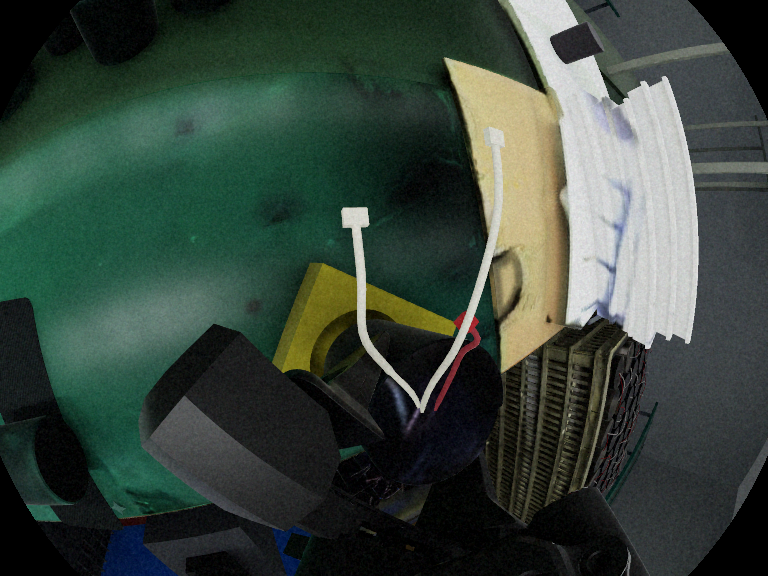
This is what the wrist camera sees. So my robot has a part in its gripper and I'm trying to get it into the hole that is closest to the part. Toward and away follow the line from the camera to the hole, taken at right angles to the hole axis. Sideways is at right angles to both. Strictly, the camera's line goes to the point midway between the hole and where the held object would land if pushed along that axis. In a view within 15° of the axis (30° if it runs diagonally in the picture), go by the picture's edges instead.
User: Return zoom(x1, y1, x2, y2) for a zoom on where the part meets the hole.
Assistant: zoom(190, 190, 560, 560)
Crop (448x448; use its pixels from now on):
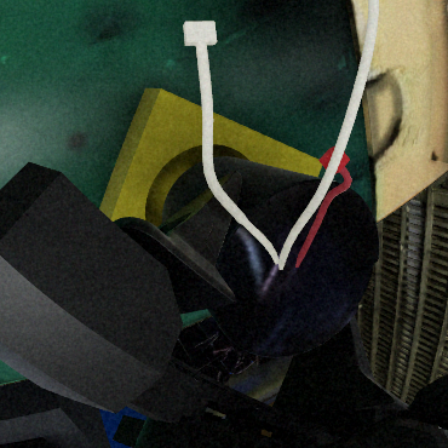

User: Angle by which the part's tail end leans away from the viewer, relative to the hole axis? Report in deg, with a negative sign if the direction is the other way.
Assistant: -9

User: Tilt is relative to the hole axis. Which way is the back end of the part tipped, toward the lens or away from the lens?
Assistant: Toward the lens

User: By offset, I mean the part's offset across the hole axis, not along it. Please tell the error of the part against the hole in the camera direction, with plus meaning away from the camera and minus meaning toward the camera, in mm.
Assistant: +6.1 mm

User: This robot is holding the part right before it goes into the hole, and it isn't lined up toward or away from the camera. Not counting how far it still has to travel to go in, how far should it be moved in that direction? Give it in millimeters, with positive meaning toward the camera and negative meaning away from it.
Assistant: +6.1 mm
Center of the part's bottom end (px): [221, 216]
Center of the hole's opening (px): [208, 207]
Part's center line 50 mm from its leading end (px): [254, 240]
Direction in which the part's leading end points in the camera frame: [-0.37, 0.02, 0.93]
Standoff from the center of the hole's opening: 9.0 mm
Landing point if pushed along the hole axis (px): [215, 212]
